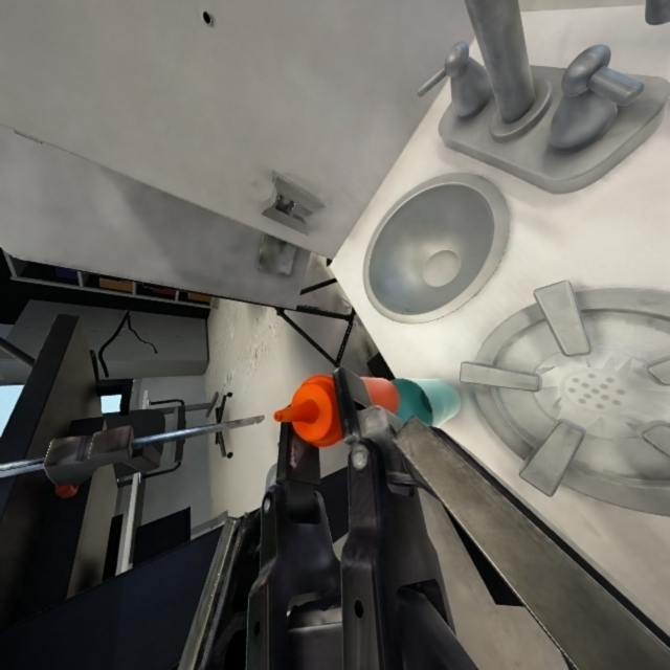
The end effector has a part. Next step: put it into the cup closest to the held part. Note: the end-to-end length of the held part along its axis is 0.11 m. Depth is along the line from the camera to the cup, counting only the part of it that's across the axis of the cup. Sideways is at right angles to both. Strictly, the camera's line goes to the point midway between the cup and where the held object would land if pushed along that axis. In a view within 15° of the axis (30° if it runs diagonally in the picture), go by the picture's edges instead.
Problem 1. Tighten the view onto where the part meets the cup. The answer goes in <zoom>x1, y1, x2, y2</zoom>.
<zoom>240, 290, 490, 540</zoom>
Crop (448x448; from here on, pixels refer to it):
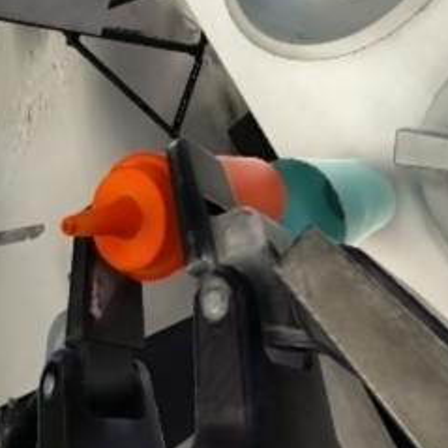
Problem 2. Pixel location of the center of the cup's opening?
x=293, y=211
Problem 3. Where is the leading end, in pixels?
x=251, y=194
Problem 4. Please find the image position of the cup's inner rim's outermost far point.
x=254, y=219
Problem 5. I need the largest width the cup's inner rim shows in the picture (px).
111 px
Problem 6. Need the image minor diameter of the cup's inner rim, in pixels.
86 px
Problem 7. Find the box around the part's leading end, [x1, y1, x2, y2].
[218, 157, 287, 232]
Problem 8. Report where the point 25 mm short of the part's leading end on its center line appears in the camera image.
x=228, y=198
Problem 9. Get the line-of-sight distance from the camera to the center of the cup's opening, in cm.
18.4 cm
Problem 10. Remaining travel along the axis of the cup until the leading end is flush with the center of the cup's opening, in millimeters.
7 mm
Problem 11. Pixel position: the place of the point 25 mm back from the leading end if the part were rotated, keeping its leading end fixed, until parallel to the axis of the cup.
x=215, y=201
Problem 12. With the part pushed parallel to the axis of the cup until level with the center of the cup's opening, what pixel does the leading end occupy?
x=259, y=192
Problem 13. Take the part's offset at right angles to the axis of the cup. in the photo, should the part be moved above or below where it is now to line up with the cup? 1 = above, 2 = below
2
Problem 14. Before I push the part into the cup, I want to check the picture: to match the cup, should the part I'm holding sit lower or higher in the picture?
lower
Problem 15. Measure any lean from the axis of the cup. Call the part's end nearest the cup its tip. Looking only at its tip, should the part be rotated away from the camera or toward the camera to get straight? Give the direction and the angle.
Toward the camera, 16.2°
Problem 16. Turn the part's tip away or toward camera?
toward
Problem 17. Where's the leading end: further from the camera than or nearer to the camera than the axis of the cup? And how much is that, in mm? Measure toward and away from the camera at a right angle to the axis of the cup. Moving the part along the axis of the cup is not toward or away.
Further, 15 mm
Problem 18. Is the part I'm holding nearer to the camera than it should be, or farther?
It's farther than it should be.
